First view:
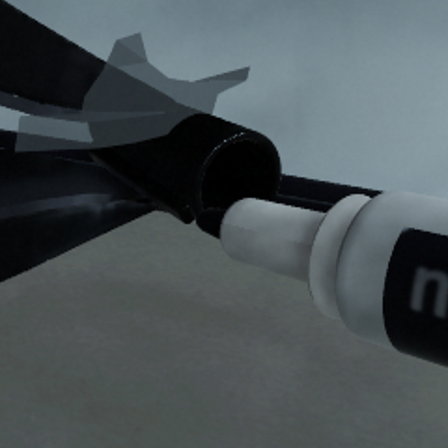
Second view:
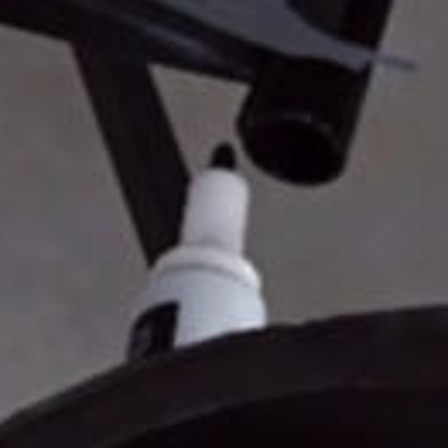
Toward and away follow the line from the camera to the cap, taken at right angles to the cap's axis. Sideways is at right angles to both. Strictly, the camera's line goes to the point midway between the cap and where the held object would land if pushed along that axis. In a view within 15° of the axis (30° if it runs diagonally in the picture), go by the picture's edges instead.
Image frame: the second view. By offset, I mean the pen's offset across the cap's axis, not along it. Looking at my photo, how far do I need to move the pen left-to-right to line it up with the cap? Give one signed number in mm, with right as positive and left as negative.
+8.3 mm

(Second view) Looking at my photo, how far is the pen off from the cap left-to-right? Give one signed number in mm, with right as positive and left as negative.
-8.3 mm

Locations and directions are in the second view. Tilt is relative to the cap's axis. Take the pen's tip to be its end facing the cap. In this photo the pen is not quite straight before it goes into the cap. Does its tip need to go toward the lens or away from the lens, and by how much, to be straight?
Toward the lens, 7.7°

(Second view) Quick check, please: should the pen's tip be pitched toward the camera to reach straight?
Yes

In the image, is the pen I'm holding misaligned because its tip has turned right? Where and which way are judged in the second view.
No
